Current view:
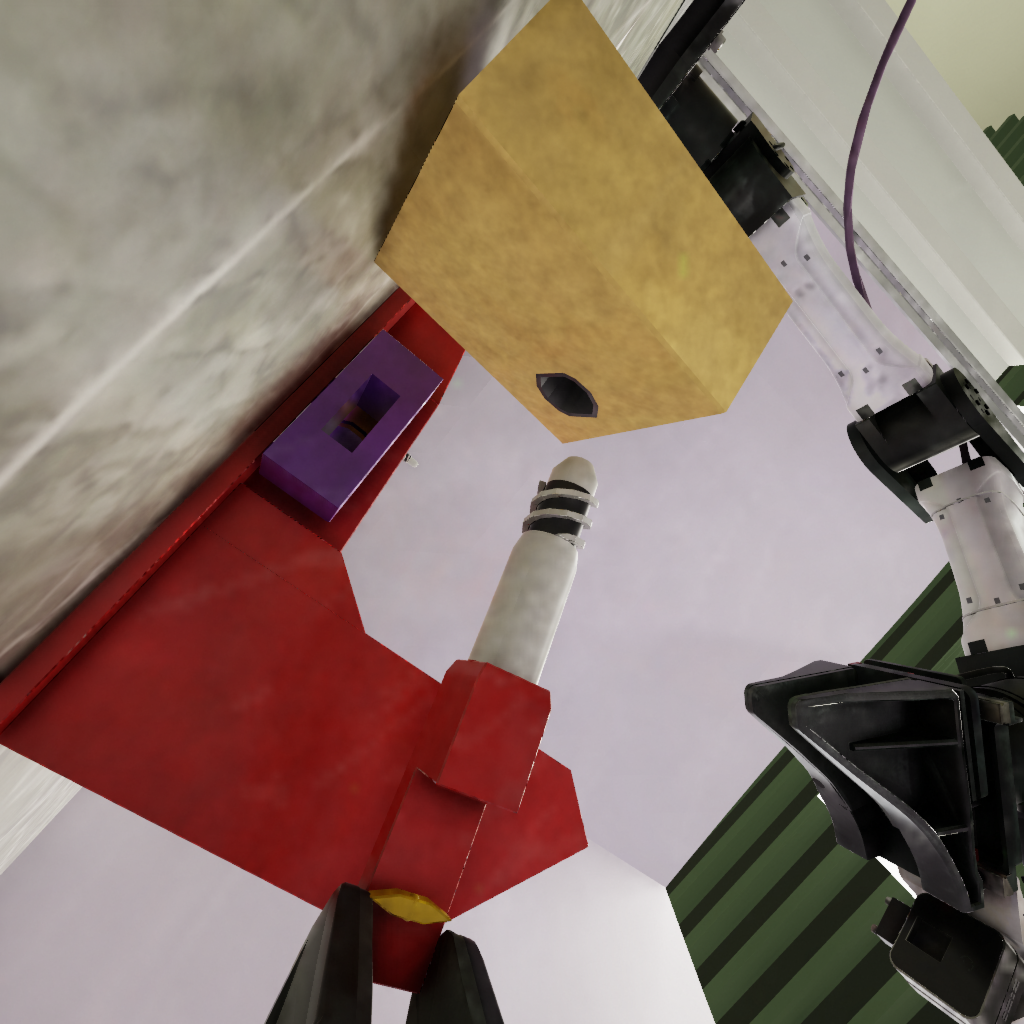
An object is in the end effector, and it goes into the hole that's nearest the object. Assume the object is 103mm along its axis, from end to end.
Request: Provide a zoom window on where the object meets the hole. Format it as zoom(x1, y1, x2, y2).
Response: zoom(360, 310, 770, 720)
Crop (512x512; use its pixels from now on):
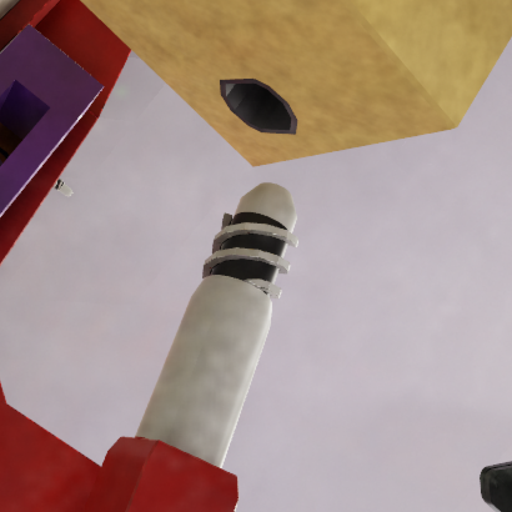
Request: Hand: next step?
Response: Swing the object's back end 11 degrees left and 7 degrees to the far side, pivoting on its leading end. Move the object 12.0 mm left and 7.6 mm to the far side. Then guide it straight in.
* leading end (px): [274, 192]
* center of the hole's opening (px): [257, 107]
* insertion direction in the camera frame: [0.55, -0.79, 0.25]
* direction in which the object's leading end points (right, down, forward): [0.35, -0.86, 0.37]
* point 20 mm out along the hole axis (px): [203, 183]
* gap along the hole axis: 16.3 mm
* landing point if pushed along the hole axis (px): [319, 126]
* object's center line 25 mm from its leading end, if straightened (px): [200, 302]
